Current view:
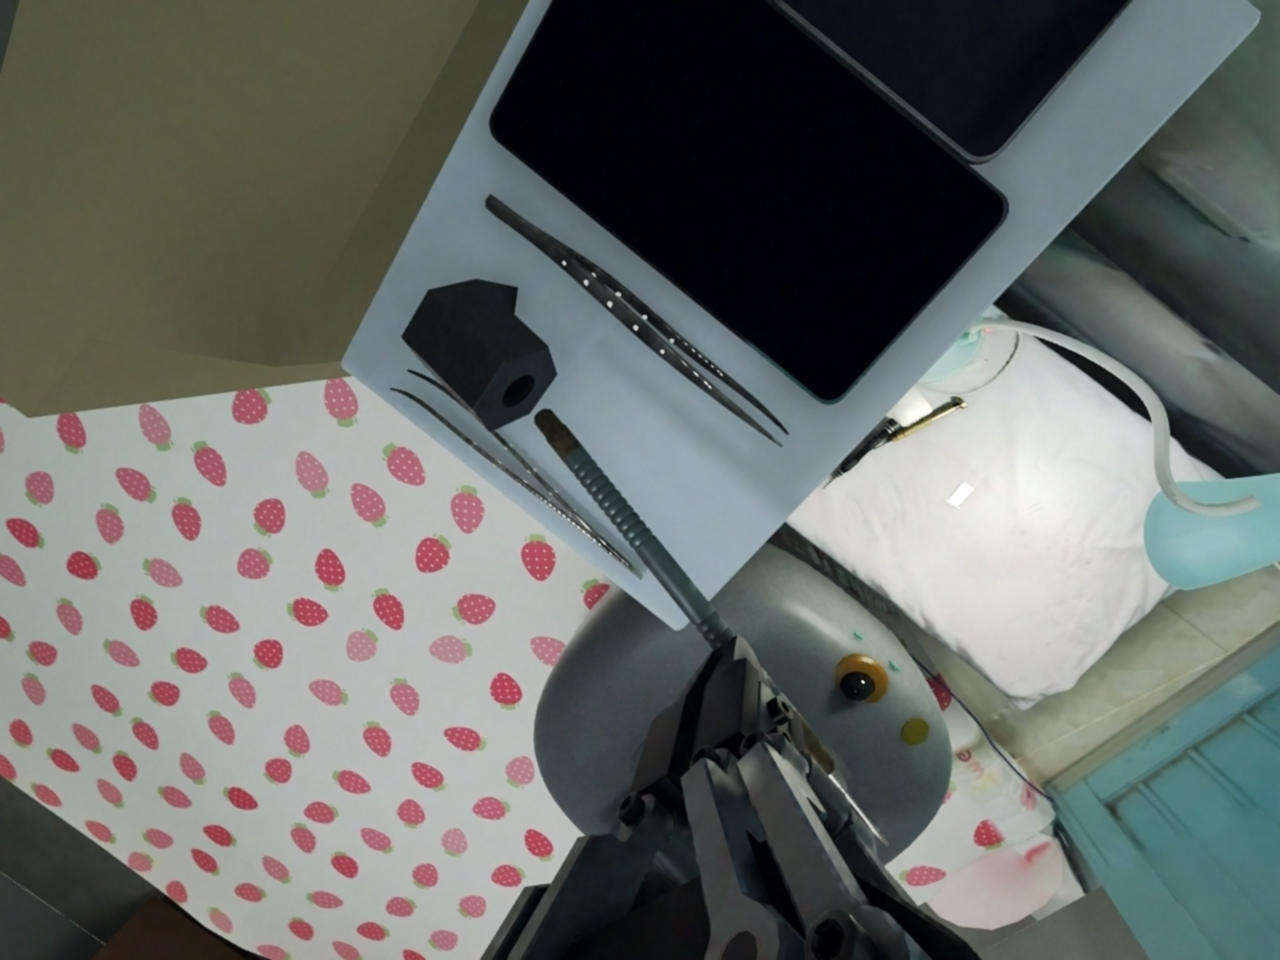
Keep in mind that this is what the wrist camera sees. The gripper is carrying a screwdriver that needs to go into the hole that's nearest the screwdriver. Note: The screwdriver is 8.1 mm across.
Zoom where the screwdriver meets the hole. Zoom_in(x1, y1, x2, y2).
zoom_in(470, 340, 620, 490)
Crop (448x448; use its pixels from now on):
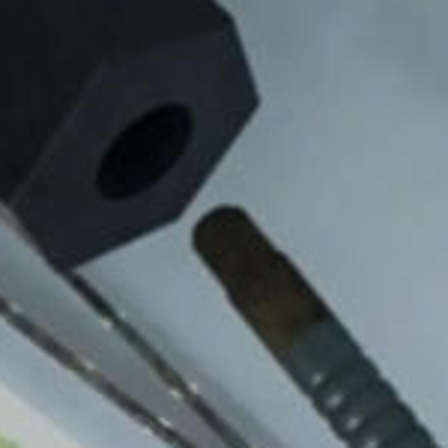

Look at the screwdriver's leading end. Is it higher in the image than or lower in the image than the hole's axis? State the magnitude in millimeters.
lower, 0.2 mm

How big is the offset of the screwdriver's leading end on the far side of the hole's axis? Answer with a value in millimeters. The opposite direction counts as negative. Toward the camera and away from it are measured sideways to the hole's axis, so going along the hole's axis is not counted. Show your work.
Leading end at (211, 220), hole at (145, 152)
Gap along the axis ≈ 7.4 mm
Pushed straight in, it lands at (168, 178)
Its miss has a component of 33.8 px farther from the camera
Scale that way ≈ 4.36 px/mm
Offset = 33.8 / 4.36 = 7.8 mm
Final answer: 7.8

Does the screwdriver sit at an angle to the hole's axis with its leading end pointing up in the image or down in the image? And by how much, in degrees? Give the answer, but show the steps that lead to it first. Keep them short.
Leading end at (211, 220)
20 mm back along its center line: (320, 356)
If it were straight, that would be at (333, 339)
The difference has a component of 21.1 px down in the image
At about 9.18 px/mm, that's 21.1 / 9.18 = 2.3 mm
Its rear end leans asin(2.3 / 20) = 7° that way, so its leading end points up in the image
Final answer: up, 7°

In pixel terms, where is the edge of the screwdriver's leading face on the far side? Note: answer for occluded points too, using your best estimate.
(220, 228)

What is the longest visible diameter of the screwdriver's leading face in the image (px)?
64 px

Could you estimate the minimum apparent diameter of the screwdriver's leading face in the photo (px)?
24 px

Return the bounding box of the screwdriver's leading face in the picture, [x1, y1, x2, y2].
[184, 198, 237, 242]
